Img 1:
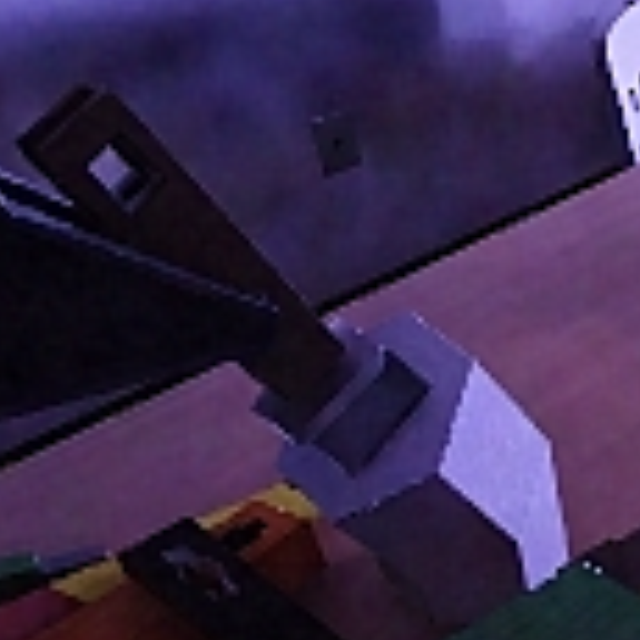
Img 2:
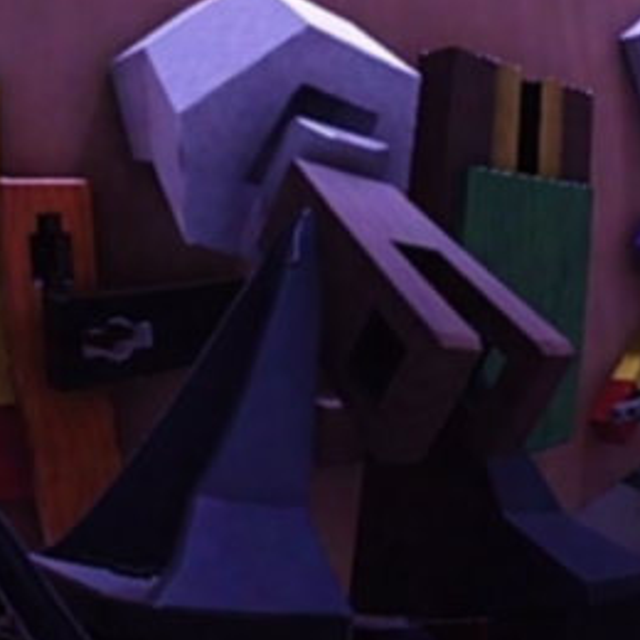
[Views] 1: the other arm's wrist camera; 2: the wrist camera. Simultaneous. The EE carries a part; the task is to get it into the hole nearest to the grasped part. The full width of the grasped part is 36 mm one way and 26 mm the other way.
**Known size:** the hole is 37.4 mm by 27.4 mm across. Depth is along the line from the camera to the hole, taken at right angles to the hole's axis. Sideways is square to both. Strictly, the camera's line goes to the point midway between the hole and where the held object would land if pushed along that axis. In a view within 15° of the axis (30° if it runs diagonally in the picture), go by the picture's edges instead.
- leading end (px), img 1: (328, 394)
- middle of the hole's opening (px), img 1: (370, 413)
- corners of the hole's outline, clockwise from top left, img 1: (386, 347), (434, 386), (353, 482), (308, 440)
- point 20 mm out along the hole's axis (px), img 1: (320, 370)
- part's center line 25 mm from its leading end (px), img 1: (259, 322)
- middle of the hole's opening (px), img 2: (305, 161)
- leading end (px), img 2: (311, 197)
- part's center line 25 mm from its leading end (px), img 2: (348, 244)
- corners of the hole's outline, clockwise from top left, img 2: (299, 81), (382, 115), (312, 230), (226, 206)
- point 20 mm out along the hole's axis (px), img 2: (340, 204)
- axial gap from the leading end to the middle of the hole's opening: 12.3 mm
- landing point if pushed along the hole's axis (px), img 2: (292, 170)
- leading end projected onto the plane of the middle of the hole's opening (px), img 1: (358, 419)
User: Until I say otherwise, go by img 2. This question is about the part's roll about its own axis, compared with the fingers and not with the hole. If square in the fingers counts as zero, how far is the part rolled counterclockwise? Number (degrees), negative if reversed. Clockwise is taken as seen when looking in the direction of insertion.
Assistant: 5
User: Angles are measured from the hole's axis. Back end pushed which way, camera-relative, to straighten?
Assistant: Away from the camera.
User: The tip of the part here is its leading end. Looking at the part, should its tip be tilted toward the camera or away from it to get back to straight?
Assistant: toward
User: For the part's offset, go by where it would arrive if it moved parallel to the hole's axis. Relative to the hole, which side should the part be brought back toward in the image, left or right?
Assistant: Right
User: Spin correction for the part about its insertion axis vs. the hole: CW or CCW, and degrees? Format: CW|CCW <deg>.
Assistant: CW 5
